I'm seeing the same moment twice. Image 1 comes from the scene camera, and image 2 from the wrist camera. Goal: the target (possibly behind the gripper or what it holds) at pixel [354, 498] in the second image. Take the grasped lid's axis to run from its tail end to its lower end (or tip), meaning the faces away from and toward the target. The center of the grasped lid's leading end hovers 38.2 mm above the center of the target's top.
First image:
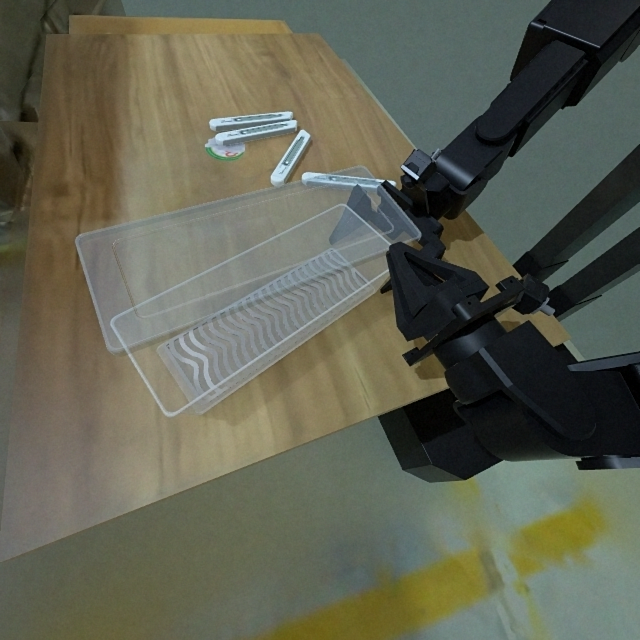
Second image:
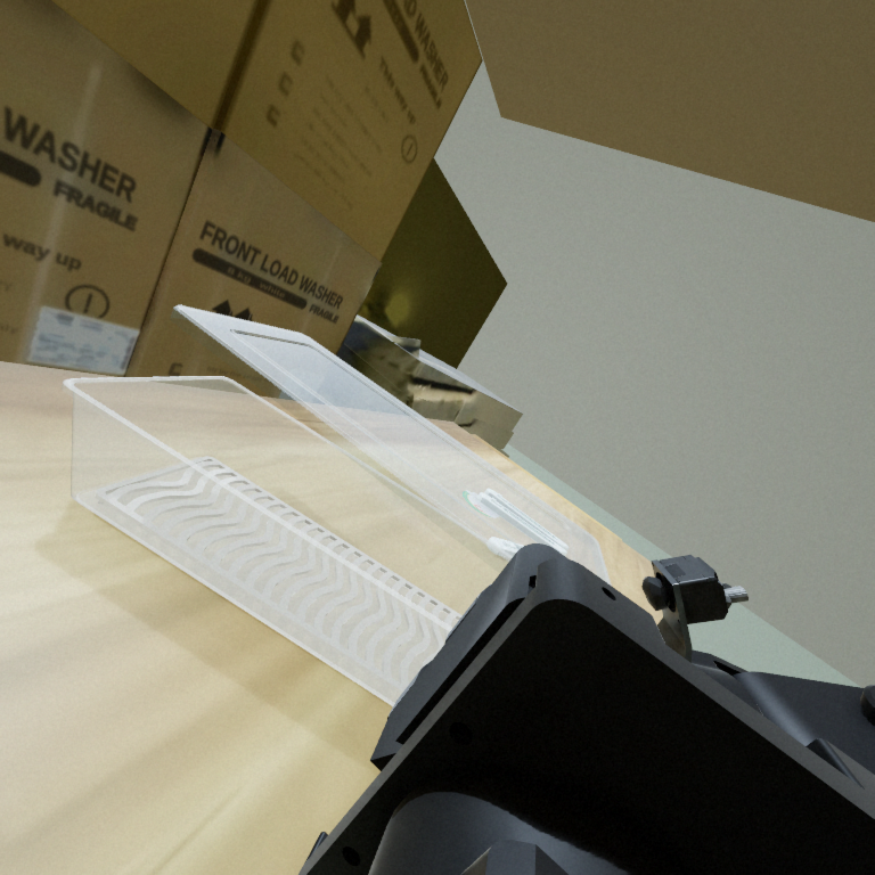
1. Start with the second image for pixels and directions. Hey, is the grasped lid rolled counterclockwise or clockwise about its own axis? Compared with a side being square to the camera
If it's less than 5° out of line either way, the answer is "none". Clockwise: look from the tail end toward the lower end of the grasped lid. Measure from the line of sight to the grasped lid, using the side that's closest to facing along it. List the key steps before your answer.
Across its lower end, its midline runs from x=246, y=331 to x=601, y=590
Square to the camera, that would run from x=199, y=325 to x=586, y=553
So it's rolled about 16° clockwise
Final answer: clockwise

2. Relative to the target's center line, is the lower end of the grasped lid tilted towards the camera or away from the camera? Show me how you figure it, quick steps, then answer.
If it were straight, the grasped lid would be seen about 73° from end-on
It's seen about 70° from end-on
Its tail end leans 73 - 70 = 3° towards the camera, so its lower end points away from the camera
Final answer: away

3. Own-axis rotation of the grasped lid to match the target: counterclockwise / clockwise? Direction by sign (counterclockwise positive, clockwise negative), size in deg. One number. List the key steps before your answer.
Across its lower end, its midline runs from x=246, y=331 to x=601, y=590
Matched to the target, that would run from x=216, y=327 to x=592, y=566
So it's rolled about 10° clockwise
Final answer: 10

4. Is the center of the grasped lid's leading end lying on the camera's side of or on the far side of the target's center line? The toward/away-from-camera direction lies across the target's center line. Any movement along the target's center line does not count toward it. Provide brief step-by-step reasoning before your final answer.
The second image: lower end at x=402, y=445, target at x=354, y=498
The first image: lower end at x=268, y=242, target at x=276, y=284
Let g be the gap along the axis, d the offset away from the second image's camera, and s the offset to the right in the second image
s ≈ 9.0 mm
In the second image it looks 42.9 mm out along the axis: 0.88 g + 0.47 d - 0.01 s = 42.9
In the first image it looks -6.8 mm across the axis (right is positive): -0.67 d + 0.74 s = -6.8
Solving: g = 38.1 mm, d = 20.1 mm
Final answer: far side

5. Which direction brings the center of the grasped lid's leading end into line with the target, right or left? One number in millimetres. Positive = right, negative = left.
-9.0

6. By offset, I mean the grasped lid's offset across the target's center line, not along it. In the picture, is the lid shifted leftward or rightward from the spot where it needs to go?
It's shifted rightward.
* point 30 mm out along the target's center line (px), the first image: x=276, y=265
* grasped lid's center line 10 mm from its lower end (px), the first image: x=268, y=234
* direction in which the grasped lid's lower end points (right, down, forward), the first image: [-0.15, 0.46, 0.88]
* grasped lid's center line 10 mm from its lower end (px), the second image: x=409, y=432
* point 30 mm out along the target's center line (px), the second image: x=377, y=458
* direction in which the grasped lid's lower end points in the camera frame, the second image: [-0.51, 0.81, 0.28]
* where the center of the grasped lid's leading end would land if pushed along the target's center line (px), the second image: x=374, y=492
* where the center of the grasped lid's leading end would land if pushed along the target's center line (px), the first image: x=269, y=268

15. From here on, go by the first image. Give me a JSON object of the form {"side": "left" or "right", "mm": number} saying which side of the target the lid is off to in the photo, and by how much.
{"side": "left", "mm": 6.4}

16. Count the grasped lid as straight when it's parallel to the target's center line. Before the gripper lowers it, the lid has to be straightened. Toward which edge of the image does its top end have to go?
Left

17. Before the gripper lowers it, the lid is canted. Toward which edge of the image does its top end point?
Right
